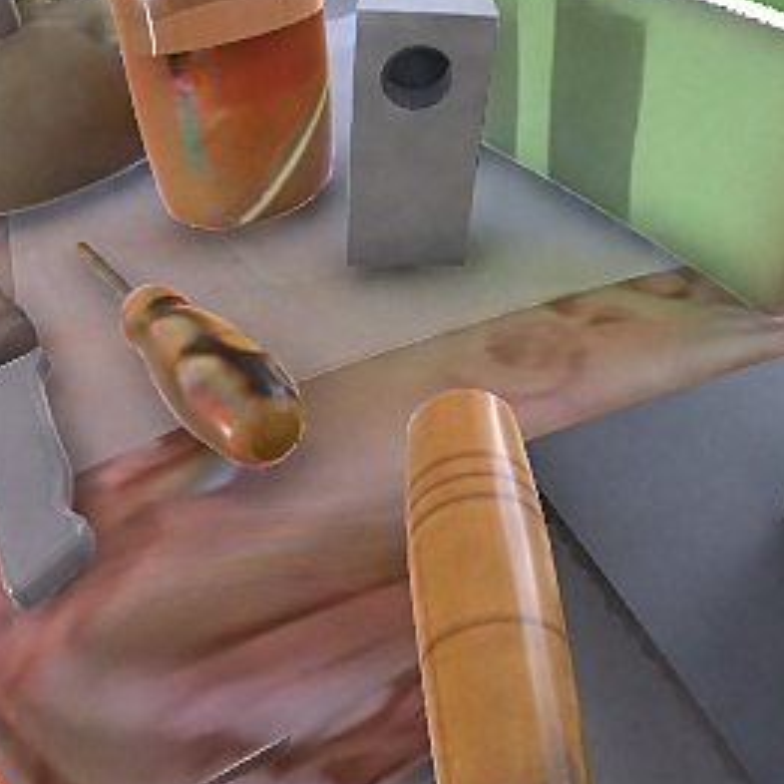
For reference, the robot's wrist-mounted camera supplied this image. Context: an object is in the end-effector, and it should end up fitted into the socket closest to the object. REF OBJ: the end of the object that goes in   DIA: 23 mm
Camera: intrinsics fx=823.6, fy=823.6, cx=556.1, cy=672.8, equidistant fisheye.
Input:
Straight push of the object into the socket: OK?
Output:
Not yet. Move the object 0.6 mm left and 14.2 mm toward the camera. Then guide it straight in.
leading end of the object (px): [461, 430]
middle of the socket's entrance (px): [417, 78]
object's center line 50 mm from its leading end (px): [493, 650]
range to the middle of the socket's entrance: 29.2 cm

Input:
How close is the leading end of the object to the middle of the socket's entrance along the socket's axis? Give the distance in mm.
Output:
Can't tell exactly at this size: roughly 147 to 177 mm. A closer look would help.
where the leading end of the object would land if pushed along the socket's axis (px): [423, 114]
